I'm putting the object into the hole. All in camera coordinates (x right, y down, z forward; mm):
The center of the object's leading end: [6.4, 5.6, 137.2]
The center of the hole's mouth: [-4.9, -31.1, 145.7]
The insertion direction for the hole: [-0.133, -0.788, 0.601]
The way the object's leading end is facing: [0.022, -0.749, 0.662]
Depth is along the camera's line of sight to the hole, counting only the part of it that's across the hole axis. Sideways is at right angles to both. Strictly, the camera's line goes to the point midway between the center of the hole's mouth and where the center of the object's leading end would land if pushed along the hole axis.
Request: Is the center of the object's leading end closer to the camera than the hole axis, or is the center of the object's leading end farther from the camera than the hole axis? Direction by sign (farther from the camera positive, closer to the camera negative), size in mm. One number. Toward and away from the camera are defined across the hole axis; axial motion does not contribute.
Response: 16.2
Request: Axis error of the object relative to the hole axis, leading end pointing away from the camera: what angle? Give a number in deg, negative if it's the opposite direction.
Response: 5
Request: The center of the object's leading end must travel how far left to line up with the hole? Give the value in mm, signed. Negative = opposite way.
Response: 4.6
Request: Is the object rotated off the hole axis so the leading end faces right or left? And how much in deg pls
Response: 8° right
